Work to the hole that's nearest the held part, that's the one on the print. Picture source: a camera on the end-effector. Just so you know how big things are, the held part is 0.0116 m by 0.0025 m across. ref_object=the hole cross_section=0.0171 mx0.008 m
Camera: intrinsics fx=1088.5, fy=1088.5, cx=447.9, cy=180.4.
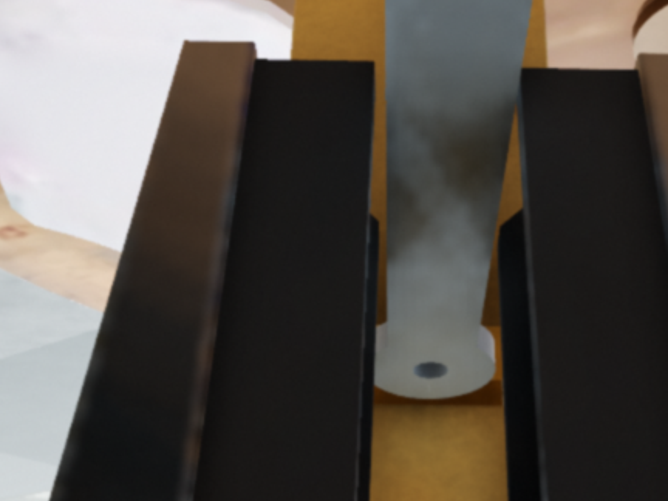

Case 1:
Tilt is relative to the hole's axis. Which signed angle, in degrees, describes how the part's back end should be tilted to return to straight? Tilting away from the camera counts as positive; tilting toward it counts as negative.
-8°
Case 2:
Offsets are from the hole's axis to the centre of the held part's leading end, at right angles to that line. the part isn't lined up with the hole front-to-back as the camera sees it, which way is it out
forward, toward the camera
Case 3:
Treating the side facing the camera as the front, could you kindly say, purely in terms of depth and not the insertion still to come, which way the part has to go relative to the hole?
Toward the back
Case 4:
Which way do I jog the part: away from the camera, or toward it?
away
